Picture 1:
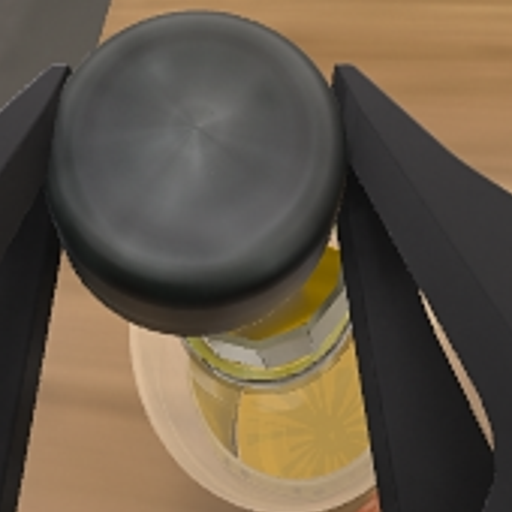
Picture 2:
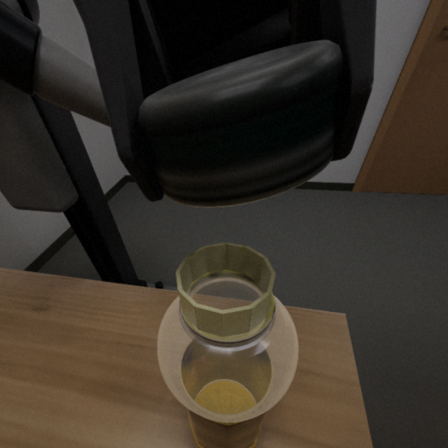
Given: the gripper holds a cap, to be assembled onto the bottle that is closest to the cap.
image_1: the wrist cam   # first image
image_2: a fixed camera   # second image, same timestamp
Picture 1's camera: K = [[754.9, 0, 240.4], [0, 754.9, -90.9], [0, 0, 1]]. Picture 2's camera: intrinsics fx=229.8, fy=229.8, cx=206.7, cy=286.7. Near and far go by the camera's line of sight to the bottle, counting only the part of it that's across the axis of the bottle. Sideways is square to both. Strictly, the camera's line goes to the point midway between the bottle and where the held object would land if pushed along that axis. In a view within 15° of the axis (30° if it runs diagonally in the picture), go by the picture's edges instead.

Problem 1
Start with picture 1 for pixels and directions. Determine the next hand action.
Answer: Swing the cap's top 9.4° left and 4.7° away from the camera, pivoting on its lower end. Move the cap 5.0 mm right and 1.2 mm away from the camera. Then slide it straight on.

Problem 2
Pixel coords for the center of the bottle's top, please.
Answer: (255, 241)

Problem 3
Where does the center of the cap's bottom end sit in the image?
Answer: (197, 182)

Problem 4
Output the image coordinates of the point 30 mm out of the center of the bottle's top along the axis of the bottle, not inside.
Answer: (230, 175)

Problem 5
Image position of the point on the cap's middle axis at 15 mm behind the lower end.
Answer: (196, 137)

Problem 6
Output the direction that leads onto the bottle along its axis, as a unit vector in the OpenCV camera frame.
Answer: [0.15, 0.67, 0.73]

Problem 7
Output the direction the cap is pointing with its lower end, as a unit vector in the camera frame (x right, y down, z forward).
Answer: [-0.03, 0.67, 0.74]

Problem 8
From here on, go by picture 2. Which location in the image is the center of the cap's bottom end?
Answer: (241, 164)

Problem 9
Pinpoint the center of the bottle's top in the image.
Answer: (224, 272)

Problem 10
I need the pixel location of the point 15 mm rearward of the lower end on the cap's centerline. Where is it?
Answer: (231, 89)

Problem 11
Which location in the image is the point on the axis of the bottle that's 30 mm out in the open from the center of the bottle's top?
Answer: (224, 191)

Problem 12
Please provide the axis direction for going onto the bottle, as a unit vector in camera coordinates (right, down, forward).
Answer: [0.06, 0.67, 0.74]

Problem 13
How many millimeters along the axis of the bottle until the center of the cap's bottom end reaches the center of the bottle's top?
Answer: 35.4 mm

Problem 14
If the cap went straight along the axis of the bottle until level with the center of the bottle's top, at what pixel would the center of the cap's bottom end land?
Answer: (236, 267)

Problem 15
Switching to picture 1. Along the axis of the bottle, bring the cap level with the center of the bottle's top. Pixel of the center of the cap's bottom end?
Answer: (233, 260)
